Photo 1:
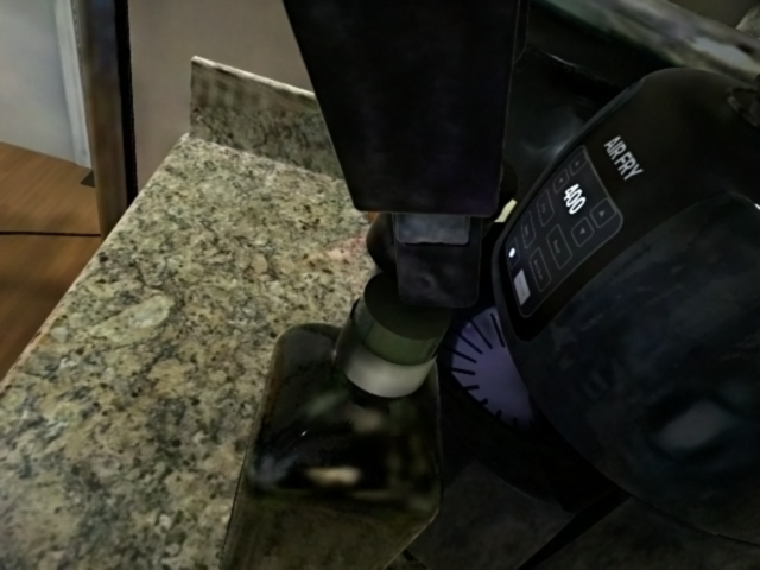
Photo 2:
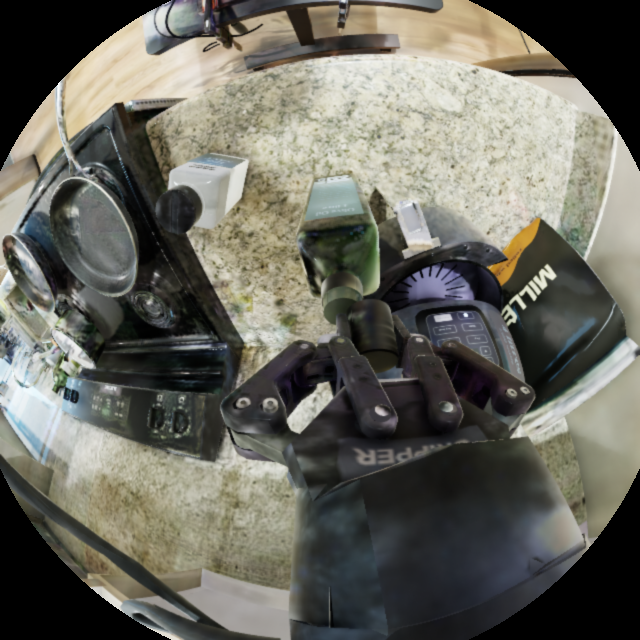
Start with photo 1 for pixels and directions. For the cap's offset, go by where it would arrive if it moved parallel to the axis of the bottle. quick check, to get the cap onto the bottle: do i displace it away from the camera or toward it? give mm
toward the camera, 16.3 mm
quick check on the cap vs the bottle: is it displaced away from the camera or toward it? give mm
away from the camera, 16.3 mm
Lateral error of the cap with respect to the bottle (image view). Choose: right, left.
Left
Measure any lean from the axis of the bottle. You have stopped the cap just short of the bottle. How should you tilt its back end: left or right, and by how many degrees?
Left, 6°
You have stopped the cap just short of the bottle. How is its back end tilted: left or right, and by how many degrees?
Right, 6°
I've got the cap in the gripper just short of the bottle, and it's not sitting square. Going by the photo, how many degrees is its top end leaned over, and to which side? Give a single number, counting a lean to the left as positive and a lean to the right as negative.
-6°
